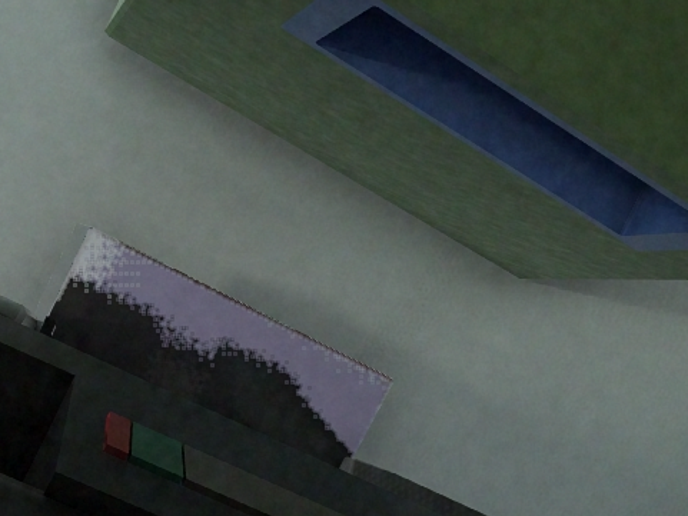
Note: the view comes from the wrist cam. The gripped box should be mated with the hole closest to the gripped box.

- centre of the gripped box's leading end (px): (236, 301)
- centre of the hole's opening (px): (514, 135)
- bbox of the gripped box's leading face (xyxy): [76, 221, 396, 380]
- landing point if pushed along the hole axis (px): (330, 108)
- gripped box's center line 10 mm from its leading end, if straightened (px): (211, 353)
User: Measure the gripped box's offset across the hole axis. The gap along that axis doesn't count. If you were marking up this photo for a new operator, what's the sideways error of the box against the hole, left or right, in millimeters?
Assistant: Left, 27.3 mm
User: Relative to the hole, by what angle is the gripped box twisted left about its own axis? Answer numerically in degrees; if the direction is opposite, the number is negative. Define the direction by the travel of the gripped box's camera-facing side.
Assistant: -1.4
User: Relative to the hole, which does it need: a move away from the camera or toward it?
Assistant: toward
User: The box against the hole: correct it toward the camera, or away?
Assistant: toward the camera
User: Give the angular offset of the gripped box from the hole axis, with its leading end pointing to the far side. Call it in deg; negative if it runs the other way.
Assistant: -5.4
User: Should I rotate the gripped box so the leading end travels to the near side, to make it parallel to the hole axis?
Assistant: no
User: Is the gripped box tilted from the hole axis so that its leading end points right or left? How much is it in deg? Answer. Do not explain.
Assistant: 1.3 degrees right
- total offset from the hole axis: 33.1 mm
